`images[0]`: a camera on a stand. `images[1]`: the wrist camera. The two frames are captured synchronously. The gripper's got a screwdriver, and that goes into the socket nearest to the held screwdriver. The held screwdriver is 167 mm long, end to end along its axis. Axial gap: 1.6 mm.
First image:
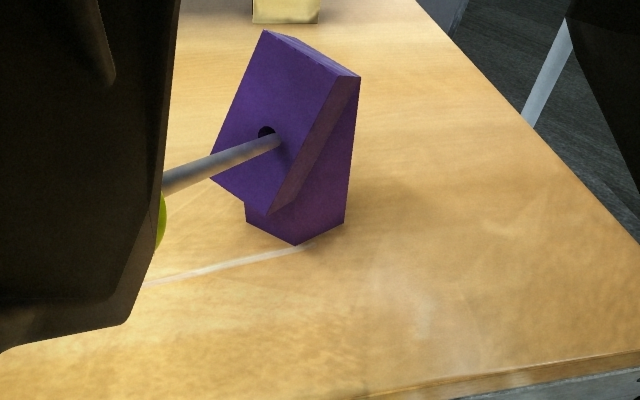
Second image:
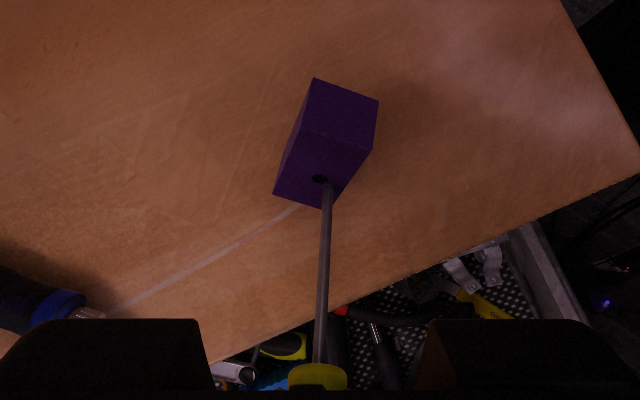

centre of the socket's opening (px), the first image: (267, 137)
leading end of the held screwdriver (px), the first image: (275, 139)
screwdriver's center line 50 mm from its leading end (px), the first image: (205, 169)
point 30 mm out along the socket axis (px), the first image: (218, 148)
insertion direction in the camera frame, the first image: [0.34, -0.24, 0.91]
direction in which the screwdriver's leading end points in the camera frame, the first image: [0.22, -0.27, 0.94]
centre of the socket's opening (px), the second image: (320, 179)
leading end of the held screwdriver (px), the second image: (328, 182)
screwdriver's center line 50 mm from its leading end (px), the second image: (323, 289)
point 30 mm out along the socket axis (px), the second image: (307, 237)
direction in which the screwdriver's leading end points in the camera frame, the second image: [0.05, -0.85, 0.53]
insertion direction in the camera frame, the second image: [0.17, -0.84, 0.51]
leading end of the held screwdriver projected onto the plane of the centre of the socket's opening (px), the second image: (329, 180)
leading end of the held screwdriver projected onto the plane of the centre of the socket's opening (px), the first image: (277, 139)

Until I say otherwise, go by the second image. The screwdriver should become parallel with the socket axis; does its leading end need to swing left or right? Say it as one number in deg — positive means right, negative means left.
+7.0

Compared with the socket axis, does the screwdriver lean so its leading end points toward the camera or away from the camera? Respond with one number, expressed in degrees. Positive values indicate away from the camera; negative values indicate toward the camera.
+1.2

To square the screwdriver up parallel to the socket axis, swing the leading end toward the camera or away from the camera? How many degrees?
toward, 1.2°

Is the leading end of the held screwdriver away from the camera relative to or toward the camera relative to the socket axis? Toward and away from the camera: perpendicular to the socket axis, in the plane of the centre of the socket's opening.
toward

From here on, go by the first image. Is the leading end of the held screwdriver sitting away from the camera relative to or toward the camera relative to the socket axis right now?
toward
